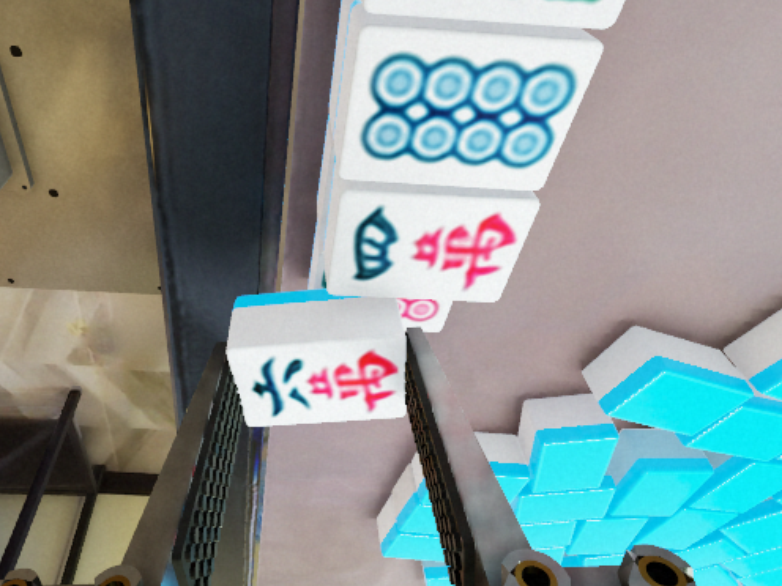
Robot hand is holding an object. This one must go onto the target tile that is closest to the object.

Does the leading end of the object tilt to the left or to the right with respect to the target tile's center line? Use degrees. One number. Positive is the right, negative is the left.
0
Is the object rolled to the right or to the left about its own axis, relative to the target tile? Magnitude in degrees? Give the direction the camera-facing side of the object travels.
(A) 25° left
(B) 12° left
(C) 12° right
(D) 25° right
B
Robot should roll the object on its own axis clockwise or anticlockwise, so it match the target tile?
clockwise
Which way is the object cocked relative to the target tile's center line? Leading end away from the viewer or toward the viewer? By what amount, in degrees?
away, 4°
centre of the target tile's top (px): (384, 295)
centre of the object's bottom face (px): (317, 327)
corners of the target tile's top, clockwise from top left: (319, 251), (470, 261), (441, 334), (307, 326)
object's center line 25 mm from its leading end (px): (320, 385)
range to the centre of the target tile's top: 18.9 cm
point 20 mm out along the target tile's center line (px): (393, 337)
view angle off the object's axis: 44°
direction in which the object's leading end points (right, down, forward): [0.02, -0.57, 0.82]
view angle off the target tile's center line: 45°
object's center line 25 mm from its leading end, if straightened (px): (320, 388)
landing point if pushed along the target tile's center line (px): (316, 297)
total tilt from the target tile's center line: 4°
